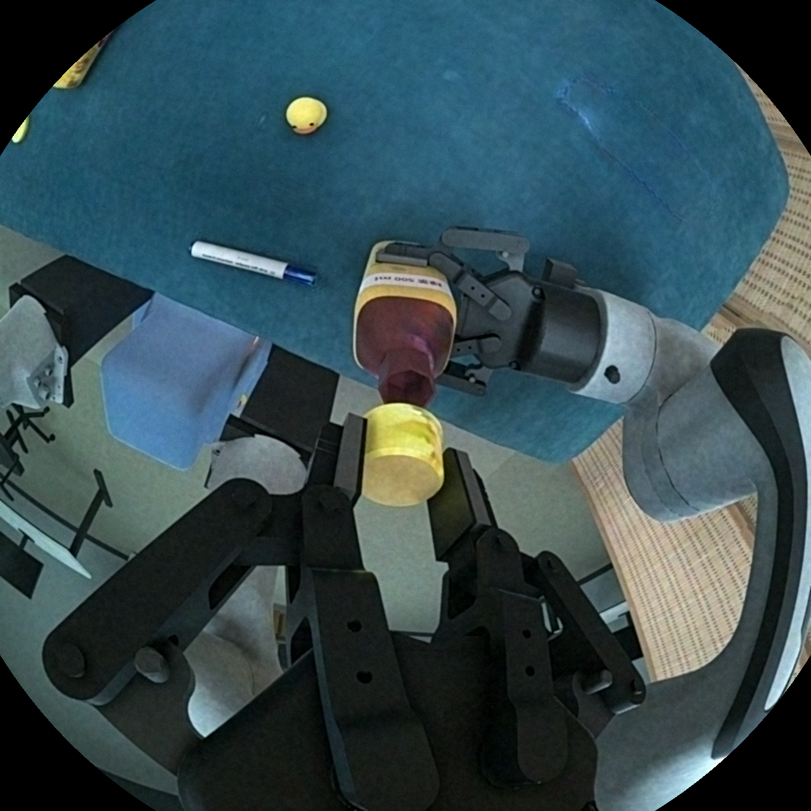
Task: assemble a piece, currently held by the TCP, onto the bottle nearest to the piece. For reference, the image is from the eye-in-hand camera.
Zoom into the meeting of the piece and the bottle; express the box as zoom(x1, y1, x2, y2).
zoom(270, 330, 470, 530)
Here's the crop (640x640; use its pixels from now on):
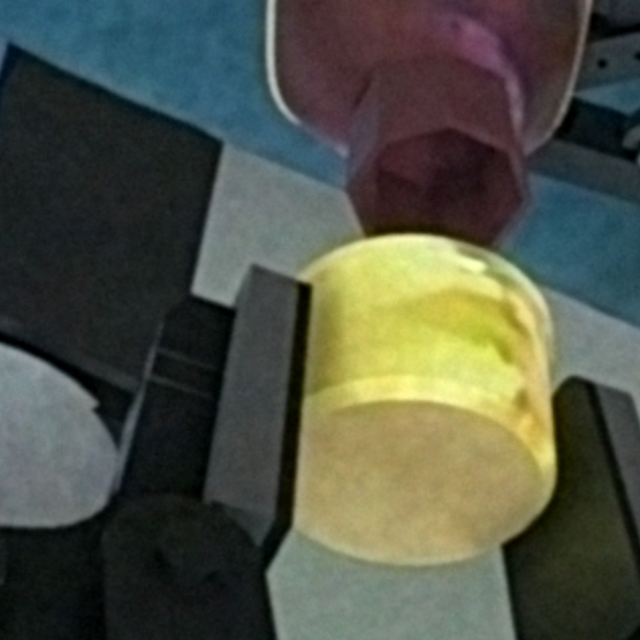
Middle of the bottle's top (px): (440, 197)
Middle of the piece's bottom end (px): (413, 341)
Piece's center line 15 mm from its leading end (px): (411, 436)
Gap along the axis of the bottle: 35 mm
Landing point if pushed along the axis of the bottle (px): (409, 168)
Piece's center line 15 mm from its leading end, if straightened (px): (415, 439)

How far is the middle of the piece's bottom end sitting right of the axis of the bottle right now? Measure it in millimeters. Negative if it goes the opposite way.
-4

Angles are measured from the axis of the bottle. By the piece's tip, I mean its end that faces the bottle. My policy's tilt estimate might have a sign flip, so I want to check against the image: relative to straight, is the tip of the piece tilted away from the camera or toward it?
The tip is tilted away from the camera.

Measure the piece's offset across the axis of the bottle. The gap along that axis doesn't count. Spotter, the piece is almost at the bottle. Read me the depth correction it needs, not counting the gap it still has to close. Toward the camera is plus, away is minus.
-6 mm

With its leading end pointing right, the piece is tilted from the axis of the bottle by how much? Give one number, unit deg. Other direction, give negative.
2

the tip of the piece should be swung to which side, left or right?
left
